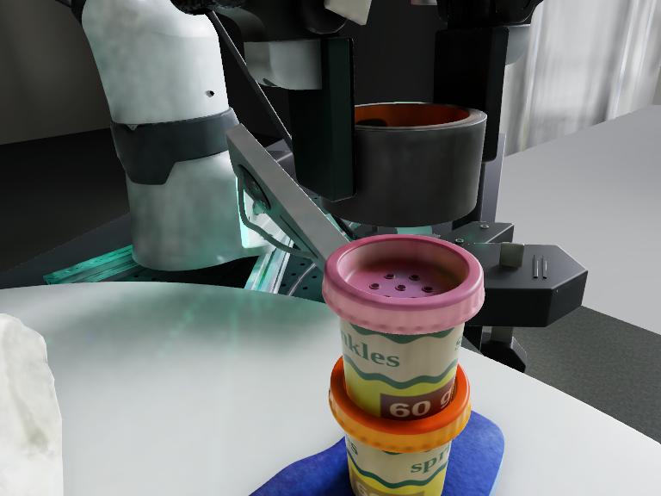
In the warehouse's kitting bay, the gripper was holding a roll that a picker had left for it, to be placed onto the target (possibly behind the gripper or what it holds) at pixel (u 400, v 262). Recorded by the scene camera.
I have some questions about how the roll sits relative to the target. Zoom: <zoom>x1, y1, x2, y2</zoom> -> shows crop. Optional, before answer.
<zoom>230, 50, 560, 380</zoom>
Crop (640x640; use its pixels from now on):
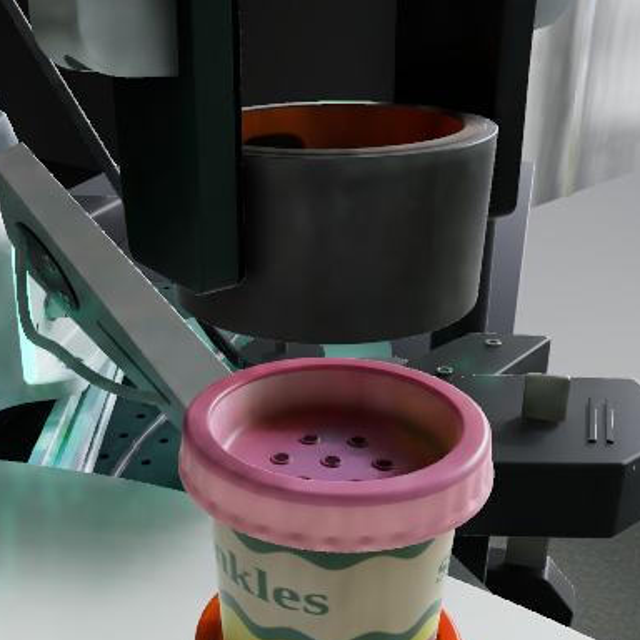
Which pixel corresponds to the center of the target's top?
(331, 413)
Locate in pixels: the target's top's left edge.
(181, 411)
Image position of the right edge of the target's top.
(488, 414)
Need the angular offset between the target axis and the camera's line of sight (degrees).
63
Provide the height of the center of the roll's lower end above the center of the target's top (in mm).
20
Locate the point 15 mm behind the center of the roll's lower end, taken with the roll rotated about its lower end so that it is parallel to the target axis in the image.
(322, 194)
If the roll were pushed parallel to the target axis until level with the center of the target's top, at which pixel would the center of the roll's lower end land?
(321, 403)
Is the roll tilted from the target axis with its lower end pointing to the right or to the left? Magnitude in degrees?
1° left
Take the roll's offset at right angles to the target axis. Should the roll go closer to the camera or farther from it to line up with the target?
Closer
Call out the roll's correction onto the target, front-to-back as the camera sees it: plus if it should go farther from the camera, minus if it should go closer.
-3 mm
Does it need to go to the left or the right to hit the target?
right
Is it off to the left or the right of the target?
left
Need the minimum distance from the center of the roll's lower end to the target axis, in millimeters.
4
